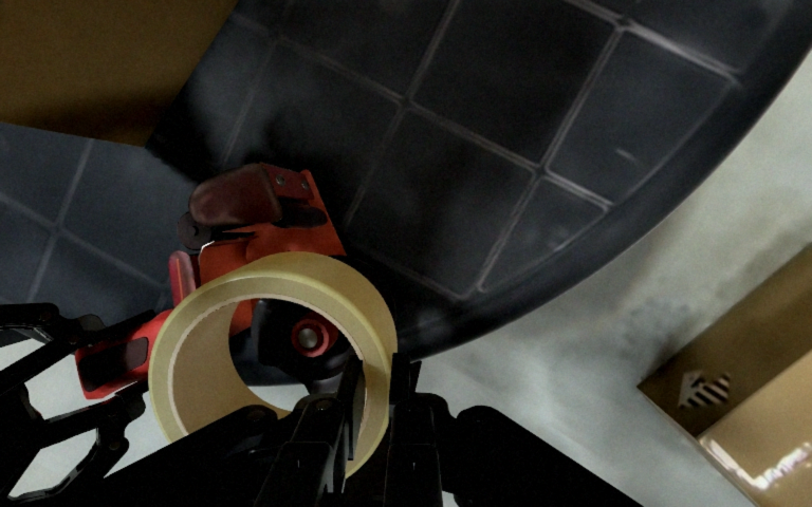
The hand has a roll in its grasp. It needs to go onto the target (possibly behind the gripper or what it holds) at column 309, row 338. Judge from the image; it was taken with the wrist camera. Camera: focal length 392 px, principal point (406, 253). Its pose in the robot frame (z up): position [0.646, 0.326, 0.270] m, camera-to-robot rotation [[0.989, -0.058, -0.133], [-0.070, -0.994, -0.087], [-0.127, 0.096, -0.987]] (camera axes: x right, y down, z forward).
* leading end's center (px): (302, 344)
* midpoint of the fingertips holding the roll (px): (379, 376)
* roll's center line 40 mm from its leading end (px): (277, 381)
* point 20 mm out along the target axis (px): (295, 350)
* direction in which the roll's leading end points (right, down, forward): [0.01, -0.16, 0.99]
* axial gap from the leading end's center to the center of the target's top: 13.7 mm
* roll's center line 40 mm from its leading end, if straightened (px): (265, 375)
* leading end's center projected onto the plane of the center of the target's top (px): (312, 336)

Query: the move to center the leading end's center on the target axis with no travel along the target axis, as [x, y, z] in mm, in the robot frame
[-1.3, -1.0, 0.0]

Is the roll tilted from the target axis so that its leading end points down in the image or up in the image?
up

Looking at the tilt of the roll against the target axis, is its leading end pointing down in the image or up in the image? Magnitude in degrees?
up, 3.5 deg

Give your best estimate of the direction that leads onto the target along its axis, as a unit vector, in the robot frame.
[0.00, 0.00, -1.00]

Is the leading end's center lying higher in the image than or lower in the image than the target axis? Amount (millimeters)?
higher, 1.0 mm

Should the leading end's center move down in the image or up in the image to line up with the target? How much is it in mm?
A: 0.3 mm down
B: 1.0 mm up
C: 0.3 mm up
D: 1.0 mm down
D

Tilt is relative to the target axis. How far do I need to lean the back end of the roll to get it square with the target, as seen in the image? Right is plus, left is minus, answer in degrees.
-7.0°

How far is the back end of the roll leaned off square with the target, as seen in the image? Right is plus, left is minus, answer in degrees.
7.0°

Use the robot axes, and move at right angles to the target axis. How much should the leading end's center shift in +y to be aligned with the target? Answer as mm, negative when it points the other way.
-1.0

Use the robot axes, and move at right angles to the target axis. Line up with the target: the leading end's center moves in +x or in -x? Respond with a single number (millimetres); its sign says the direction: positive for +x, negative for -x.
-1.3
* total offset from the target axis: 1.6 mm
